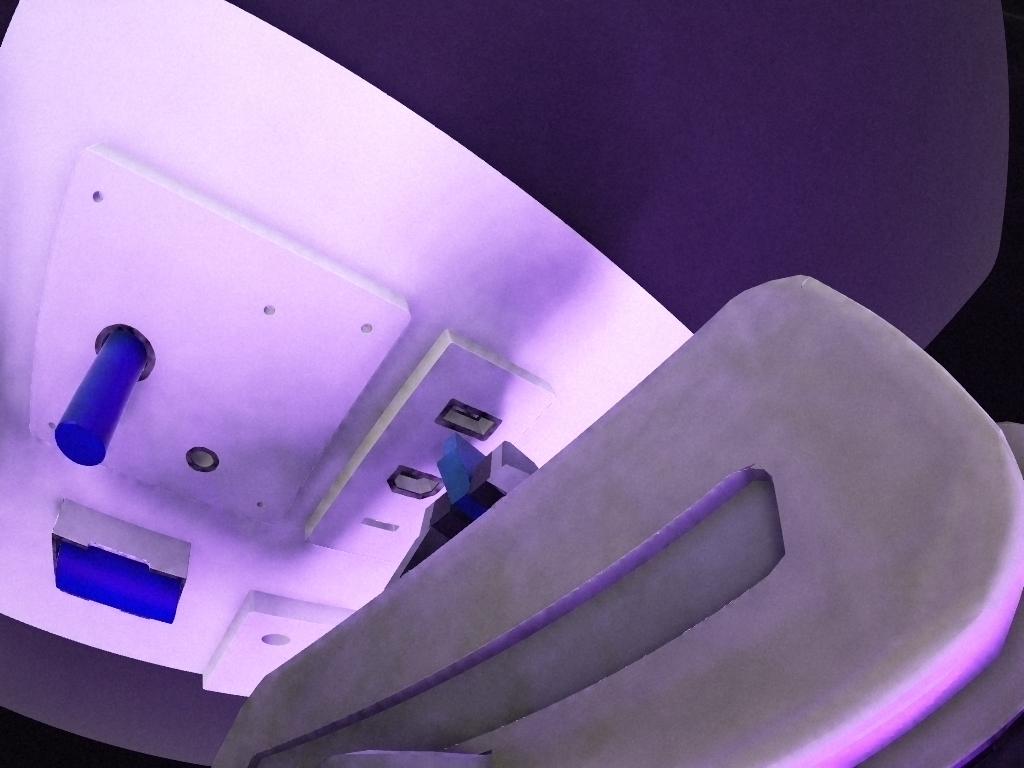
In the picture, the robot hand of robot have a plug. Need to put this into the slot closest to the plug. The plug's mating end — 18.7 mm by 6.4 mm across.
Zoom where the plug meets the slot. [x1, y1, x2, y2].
[390, 360, 550, 520]
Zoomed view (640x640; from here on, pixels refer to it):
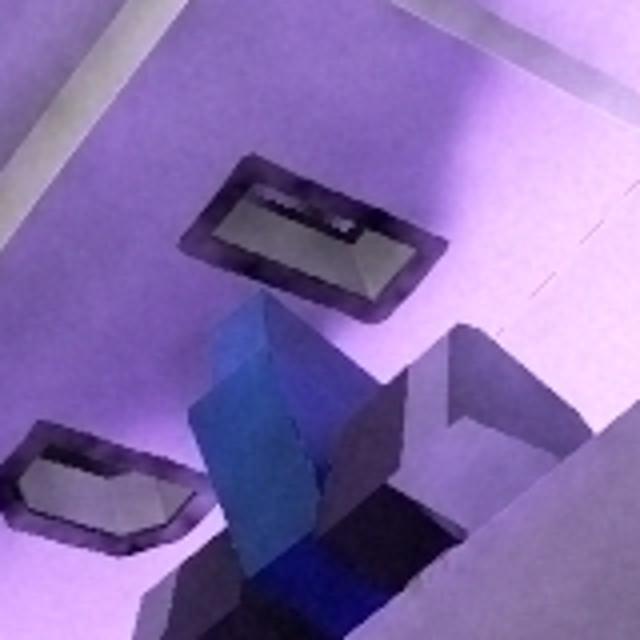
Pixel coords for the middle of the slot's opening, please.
(317, 245)
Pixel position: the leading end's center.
(312, 370)
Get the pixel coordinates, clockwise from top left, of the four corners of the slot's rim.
(255, 180), (422, 251), (375, 305), (207, 239)
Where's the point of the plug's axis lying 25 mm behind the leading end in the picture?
(331, 564)
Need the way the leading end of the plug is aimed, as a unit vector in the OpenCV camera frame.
[-0.13, -0.48, 0.87]
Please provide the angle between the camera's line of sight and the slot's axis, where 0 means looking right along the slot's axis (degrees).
44 degrees
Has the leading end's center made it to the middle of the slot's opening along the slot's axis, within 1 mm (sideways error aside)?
no
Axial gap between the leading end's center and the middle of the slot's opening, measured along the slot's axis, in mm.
12 mm
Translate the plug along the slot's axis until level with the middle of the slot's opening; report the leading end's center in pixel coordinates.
(281, 275)
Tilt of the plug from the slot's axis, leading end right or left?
right
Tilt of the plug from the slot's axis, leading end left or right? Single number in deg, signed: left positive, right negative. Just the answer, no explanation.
-7
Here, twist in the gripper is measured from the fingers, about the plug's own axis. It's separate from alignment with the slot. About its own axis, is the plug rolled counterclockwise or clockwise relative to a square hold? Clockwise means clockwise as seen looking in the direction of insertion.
clockwise
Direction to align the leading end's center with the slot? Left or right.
right
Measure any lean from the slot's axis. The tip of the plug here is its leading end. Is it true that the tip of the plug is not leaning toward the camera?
Yes
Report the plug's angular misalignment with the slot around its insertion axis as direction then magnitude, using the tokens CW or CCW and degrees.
CW 11
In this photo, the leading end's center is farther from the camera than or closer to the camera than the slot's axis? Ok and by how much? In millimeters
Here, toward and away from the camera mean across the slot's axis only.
farther, 2 mm
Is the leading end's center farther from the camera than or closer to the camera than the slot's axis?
farther
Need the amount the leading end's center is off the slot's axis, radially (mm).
5 mm
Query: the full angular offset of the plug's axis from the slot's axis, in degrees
13 degrees
